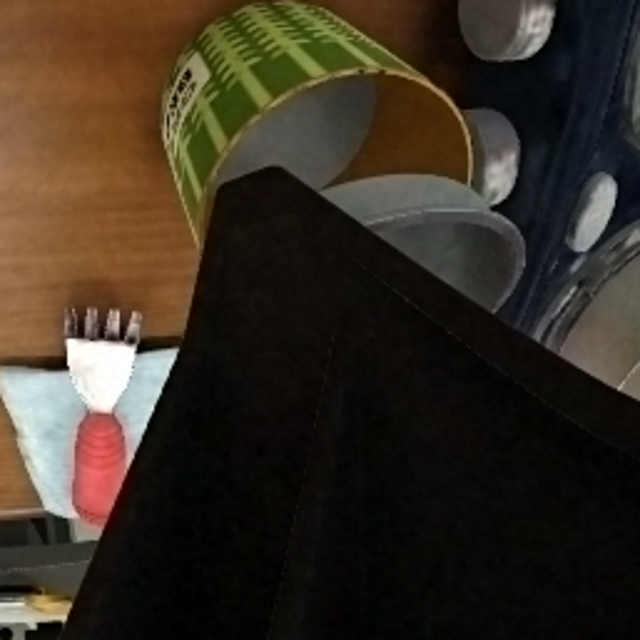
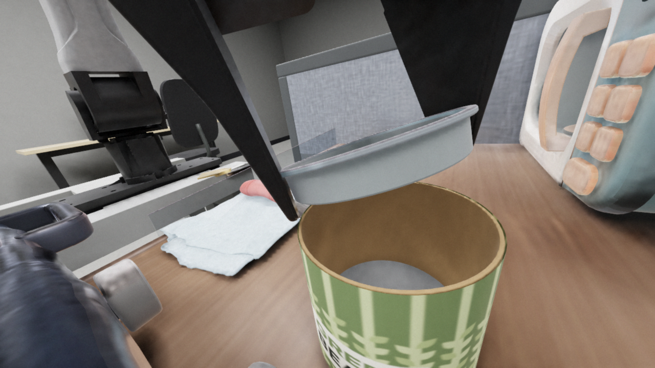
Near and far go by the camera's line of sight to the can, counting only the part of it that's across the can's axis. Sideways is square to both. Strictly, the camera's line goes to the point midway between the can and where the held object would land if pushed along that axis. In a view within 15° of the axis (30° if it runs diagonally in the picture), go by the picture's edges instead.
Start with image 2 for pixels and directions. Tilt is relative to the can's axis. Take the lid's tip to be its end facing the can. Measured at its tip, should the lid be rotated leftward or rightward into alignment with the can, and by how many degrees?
Leftward, 14°
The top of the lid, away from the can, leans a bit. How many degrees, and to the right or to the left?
14° to the left
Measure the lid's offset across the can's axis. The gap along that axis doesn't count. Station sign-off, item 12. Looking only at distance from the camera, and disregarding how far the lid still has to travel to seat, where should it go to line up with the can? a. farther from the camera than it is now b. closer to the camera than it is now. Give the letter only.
b
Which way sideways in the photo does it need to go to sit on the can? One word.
right
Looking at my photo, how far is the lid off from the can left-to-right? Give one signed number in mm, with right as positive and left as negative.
-4.3 mm
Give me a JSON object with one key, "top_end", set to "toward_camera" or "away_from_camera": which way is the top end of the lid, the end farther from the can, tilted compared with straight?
{"top_end": "away_from_camera"}
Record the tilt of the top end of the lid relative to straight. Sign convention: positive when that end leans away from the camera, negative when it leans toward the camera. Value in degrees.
8°
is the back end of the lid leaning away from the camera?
yes
